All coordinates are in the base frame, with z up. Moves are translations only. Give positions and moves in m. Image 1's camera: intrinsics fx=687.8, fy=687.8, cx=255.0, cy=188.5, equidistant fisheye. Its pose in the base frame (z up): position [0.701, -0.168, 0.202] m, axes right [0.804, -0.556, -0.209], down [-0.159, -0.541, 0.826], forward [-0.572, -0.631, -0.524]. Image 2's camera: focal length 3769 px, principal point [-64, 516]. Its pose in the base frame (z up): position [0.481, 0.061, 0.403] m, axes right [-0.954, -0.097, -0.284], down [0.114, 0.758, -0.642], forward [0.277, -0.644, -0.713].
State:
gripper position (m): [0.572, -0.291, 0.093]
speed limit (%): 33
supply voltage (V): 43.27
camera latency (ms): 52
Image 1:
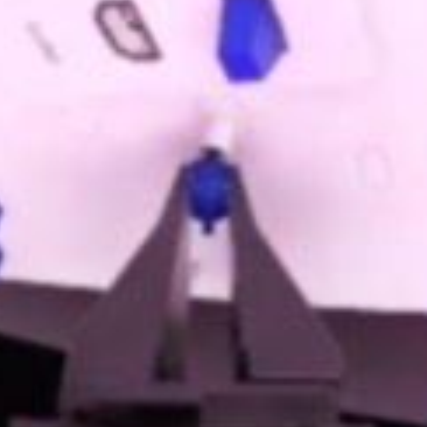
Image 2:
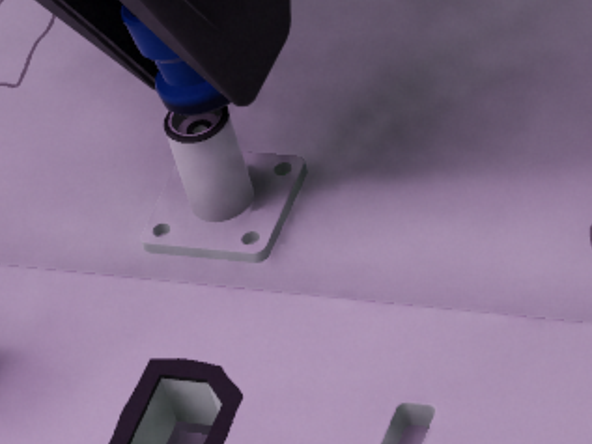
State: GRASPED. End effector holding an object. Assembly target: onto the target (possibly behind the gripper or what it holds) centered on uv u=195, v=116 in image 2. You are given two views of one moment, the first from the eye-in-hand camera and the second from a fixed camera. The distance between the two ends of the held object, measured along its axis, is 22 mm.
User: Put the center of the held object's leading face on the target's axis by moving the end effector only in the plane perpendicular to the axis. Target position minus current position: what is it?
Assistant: [0.003, 0.003, 0.000]
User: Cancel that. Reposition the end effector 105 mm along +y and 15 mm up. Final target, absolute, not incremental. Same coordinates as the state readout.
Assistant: [0.572, -0.186, 0.108]
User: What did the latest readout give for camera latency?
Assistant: 52 ms
